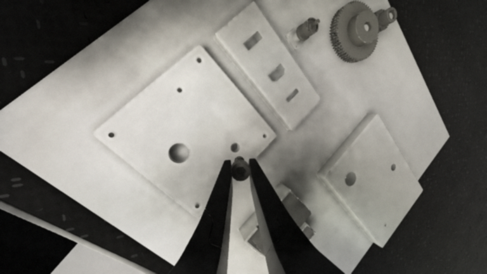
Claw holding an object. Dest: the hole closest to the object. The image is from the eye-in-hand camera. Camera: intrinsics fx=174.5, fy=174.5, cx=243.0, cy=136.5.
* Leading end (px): (239, 160)
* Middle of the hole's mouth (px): (235, 147)
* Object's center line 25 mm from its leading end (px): (240, 170)
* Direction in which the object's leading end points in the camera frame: [-0.06, -0.12, 0.99]
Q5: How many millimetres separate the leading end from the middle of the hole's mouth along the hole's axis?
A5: Hard to tell from this far: probably 11 to 29 mm. A closer look would help.
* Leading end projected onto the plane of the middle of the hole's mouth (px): (232, 155)
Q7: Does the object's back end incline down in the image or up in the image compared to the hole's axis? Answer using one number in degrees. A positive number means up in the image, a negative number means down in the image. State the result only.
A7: -2
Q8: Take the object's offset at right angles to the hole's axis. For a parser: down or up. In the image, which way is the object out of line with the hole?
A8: down
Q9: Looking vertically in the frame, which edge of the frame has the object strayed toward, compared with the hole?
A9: The bottom edge
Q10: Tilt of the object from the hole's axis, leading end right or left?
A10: Right
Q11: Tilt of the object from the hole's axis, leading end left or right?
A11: Right
